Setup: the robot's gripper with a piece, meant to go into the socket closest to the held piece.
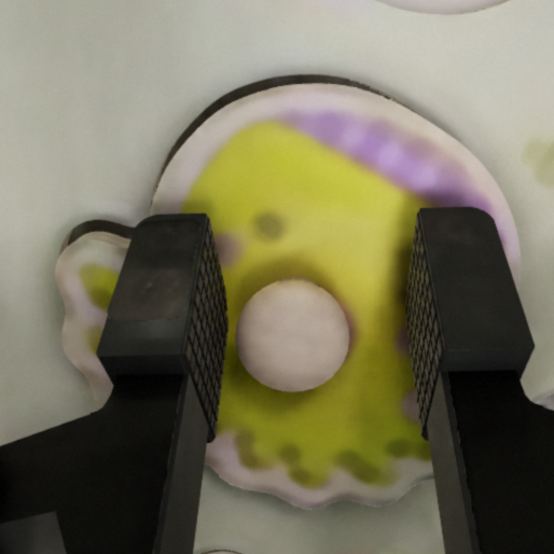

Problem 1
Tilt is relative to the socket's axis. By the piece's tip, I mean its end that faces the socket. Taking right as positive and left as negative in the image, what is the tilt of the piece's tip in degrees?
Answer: 7°

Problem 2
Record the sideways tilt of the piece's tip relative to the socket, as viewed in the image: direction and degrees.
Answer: Right, 7°

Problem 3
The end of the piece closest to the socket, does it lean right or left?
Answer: It leans right.

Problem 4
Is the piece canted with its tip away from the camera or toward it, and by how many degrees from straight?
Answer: Tip away from the camera, 2°
